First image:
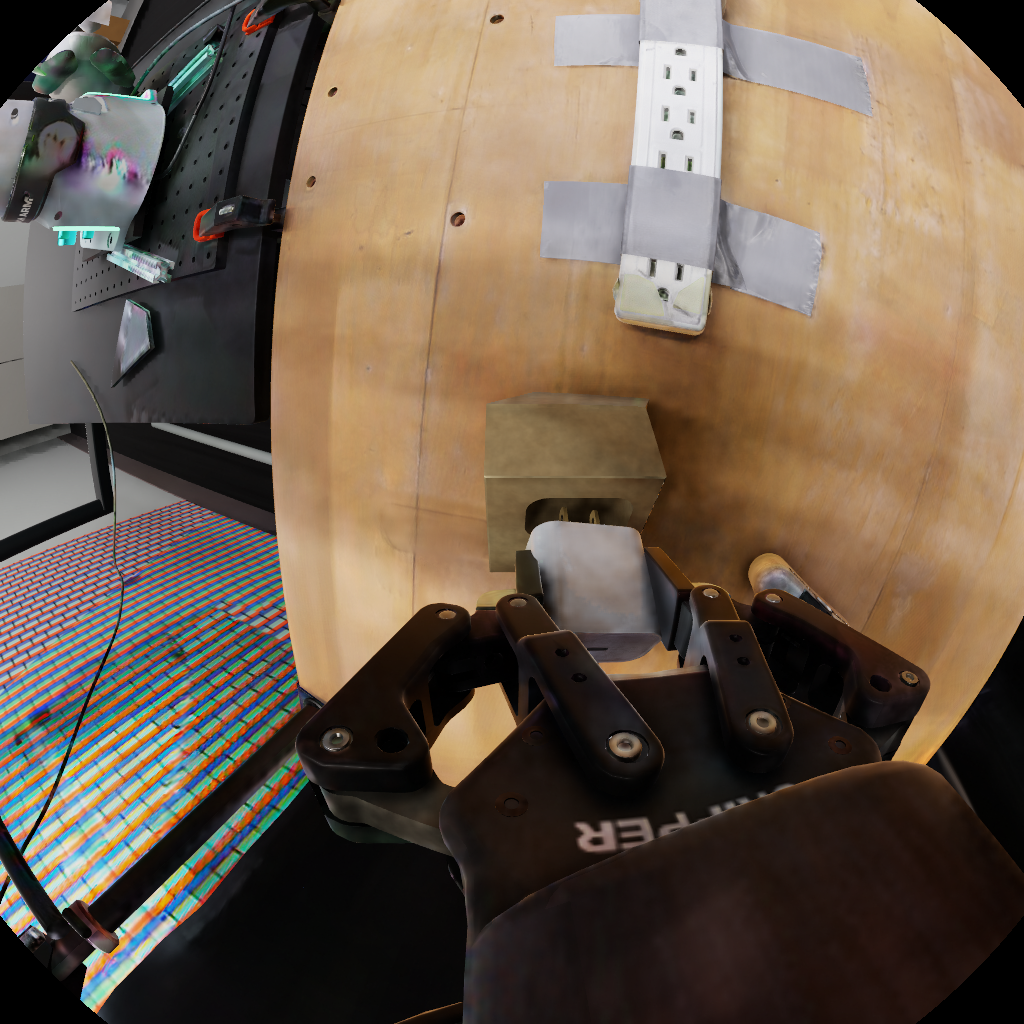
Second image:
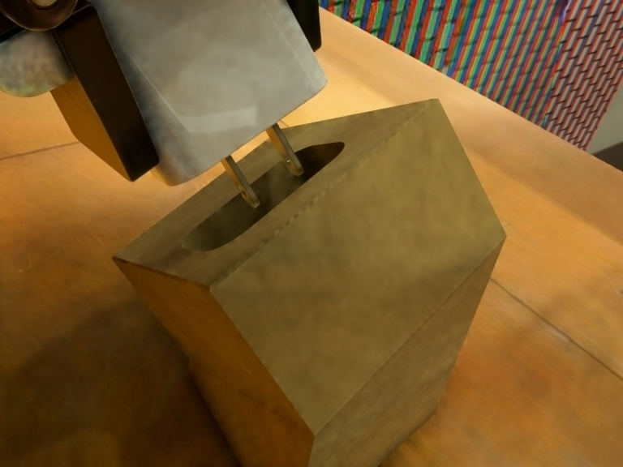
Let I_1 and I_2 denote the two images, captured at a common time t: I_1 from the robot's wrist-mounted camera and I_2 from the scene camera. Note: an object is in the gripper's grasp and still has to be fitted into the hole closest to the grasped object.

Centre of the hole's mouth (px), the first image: (578, 519)
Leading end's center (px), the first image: (577, 511)
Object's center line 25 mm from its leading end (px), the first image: (585, 564)
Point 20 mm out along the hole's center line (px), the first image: (583, 562)
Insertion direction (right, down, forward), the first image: [-0.02, -0.82, 0.57]
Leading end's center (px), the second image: (277, 189)
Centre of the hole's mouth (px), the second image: (262, 193)
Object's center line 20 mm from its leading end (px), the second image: (231, 114)
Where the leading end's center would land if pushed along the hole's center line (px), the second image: (278, 191)
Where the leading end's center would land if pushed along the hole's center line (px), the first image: (577, 510)
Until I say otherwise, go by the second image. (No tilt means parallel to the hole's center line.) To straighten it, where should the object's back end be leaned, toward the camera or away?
It should be leaned away from the camera.
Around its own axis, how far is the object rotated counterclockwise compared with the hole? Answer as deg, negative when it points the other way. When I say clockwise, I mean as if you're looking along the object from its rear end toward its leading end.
-9
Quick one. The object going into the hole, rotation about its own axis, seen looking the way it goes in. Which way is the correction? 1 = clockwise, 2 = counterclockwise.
2
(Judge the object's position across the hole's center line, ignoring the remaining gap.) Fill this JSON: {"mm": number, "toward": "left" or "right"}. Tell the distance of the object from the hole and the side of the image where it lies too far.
{"mm": 3.4, "toward": "right"}
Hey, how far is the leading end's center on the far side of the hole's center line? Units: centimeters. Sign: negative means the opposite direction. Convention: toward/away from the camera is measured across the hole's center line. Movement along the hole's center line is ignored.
-0.53
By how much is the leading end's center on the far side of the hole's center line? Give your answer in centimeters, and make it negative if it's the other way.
-0.53
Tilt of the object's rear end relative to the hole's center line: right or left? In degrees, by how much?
1 degree right
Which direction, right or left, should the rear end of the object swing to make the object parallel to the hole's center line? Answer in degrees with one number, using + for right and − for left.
-1
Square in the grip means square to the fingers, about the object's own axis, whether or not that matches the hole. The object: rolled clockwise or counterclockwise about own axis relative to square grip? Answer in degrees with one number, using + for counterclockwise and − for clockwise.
-9
